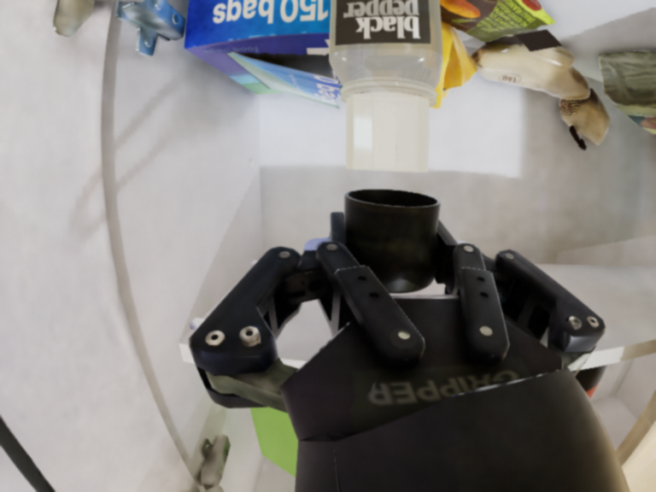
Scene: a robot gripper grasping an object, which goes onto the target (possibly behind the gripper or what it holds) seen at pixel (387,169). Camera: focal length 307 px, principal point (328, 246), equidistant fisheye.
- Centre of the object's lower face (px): (393, 196)
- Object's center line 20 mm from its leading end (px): (390, 236)
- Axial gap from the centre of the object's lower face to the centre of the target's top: 12 mm
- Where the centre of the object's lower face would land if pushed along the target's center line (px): (393, 170)
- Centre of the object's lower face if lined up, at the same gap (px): (386, 193)
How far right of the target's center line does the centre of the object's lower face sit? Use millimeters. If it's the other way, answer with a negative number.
3
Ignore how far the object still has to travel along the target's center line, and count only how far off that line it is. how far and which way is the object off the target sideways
3 mm right
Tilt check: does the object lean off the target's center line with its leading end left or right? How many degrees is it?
1.3° right
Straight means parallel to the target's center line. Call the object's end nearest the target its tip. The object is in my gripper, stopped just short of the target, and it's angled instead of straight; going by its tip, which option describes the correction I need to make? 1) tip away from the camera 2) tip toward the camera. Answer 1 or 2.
1
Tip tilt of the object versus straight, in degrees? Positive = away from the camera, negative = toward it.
-3.4°
